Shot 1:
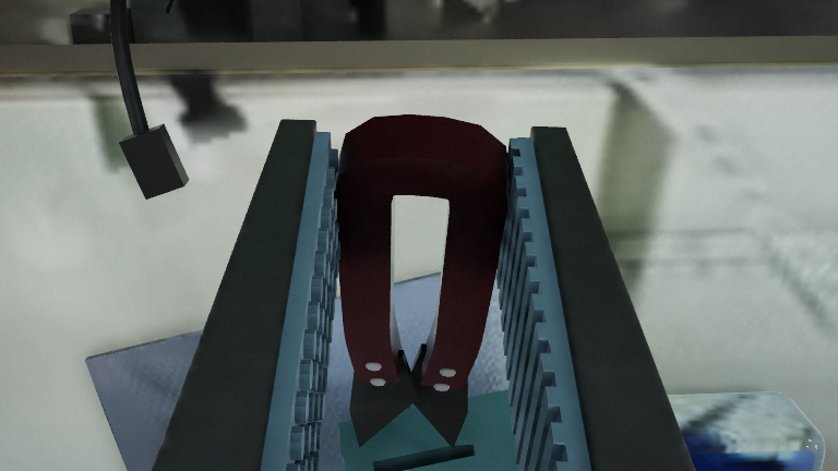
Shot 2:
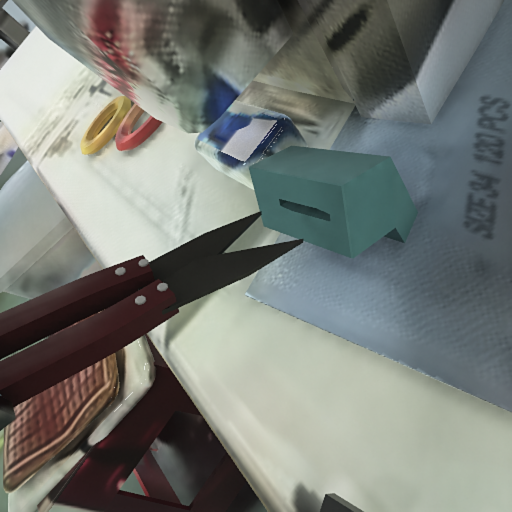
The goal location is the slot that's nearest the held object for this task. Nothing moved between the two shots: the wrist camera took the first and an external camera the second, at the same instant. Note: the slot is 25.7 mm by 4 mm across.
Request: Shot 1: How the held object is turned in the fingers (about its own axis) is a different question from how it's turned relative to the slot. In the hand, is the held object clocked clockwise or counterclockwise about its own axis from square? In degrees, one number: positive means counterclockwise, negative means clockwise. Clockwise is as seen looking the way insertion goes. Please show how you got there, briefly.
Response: Across its leading end, its midline runs from (359, 445) to (454, 445)
Square in the fingers, that would run from (359, 444) to (454, 446)
So it's rolled about 1° counterclockwise
=> 1

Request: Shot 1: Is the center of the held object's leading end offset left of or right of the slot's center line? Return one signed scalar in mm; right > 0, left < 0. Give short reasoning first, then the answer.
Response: Leading end at (406, 445), slot at (423, 458)
Gap along the axis ≈ 13.7 mm
Pushed straight in, it lands at (409, 466)
Its miss has a component of 15.4 px left
Scale that way ≈ 4.01 px/mm
Offset = 15.4 / 4.01 = 3.8 mm
=> -3.8

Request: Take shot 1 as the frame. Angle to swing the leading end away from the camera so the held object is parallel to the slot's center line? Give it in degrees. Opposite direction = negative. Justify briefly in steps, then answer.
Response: If it were straight, the held object would be seen about 23° from end-on
It's seen about 20° from end-on
Its back end leans 23 - 20 = 3° towards the camera, so its leading end points away from the camera
=> -3

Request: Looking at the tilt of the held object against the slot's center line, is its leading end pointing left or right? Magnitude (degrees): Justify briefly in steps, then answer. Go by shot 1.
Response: Leading end at (406, 445)
50 mm back along its center line: (412, 350)
If it were straight, that would be at (393, 340)
The difference has a component of 17.5 px right
At about 5.31 px/mm, that's 17.5 / 5.31 = 3.3 mm
Its back end leans asin(3.3 / 50) = 4° that way, so its leading end points left
=> Left, 4°

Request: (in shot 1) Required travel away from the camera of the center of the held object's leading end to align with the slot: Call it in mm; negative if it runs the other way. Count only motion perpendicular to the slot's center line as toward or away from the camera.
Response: 1.7

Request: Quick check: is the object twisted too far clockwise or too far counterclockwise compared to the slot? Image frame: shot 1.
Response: clockwise
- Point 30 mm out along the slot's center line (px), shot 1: (419, 406)
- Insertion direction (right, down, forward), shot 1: [0.04, 0.59, 0.80]
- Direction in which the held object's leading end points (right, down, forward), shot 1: [-0.03, 0.56, 0.83]
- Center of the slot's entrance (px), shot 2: (303, 209)
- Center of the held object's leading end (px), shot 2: (281, 225)
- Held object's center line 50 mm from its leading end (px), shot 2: (140, 294)
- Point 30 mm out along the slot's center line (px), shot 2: (236, 249)
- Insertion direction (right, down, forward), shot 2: [0.76, -0.48, 0.44]
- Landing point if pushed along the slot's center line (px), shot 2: (310, 208)
